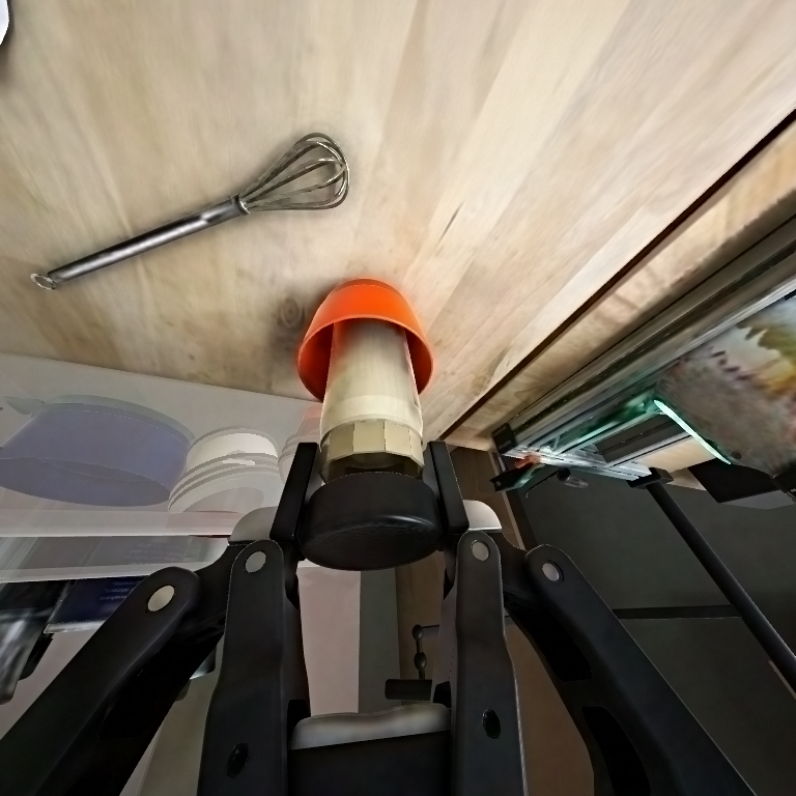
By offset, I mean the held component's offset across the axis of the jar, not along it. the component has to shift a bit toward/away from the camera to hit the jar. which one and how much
toward, 2.3 mm
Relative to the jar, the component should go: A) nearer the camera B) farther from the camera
A
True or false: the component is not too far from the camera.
False
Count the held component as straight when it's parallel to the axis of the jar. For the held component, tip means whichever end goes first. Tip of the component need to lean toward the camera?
Yes
